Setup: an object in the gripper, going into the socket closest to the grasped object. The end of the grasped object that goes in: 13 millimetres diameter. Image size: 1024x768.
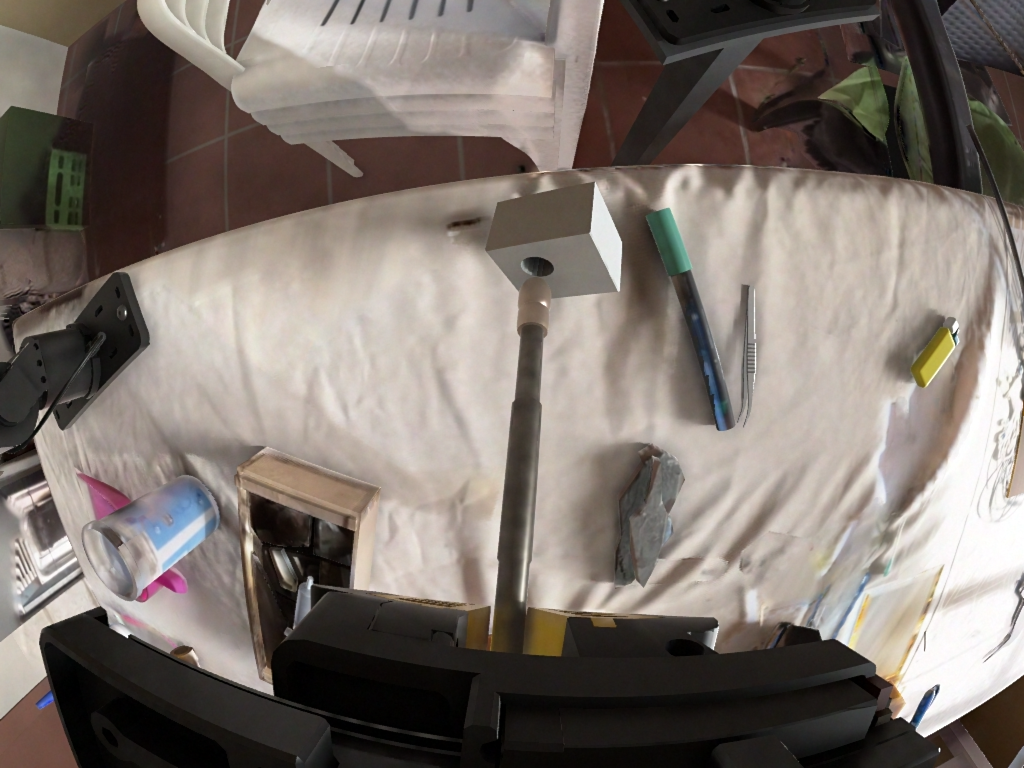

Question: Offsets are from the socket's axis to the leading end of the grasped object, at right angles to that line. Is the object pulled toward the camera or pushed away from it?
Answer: pushed

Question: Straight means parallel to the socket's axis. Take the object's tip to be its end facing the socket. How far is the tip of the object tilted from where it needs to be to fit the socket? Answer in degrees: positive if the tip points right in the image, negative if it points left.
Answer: -4°

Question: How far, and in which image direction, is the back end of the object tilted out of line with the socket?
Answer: 4° to the right

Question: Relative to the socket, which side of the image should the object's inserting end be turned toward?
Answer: Right

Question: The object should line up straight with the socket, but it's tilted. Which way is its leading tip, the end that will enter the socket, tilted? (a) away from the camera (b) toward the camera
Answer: a

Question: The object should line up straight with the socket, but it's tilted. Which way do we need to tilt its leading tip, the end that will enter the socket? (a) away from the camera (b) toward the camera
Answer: b

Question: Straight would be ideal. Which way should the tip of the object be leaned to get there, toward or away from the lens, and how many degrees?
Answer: Toward the lens, 11°
